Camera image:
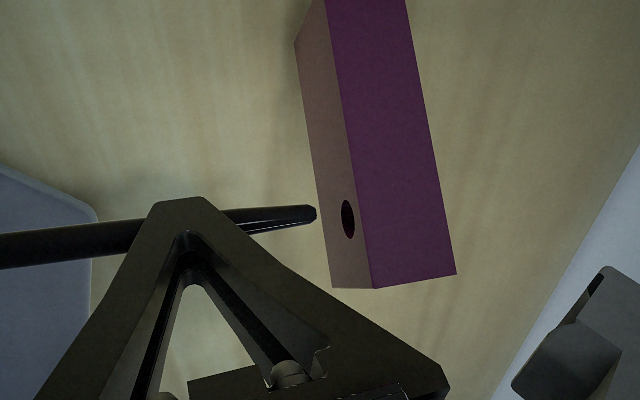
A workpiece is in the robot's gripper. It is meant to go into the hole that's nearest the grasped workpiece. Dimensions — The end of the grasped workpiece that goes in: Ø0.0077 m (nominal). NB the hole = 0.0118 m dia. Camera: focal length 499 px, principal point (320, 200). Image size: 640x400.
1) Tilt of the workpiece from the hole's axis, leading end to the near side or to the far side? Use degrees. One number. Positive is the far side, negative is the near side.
0
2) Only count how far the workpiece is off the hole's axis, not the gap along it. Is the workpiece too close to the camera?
Yes.
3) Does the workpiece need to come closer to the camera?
No.
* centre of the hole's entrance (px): (347, 219)
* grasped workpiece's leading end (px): (315, 213)
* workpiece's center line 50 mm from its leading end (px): (131, 235)
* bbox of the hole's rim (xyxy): [341, 199, 354, 238]
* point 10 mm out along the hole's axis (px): (315, 223)
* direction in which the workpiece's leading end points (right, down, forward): [0.96, -0.11, 0.27]
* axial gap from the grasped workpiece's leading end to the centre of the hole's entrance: 10.9 mm
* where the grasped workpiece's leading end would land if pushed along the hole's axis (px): (350, 208)
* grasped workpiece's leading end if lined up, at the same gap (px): (312, 224)
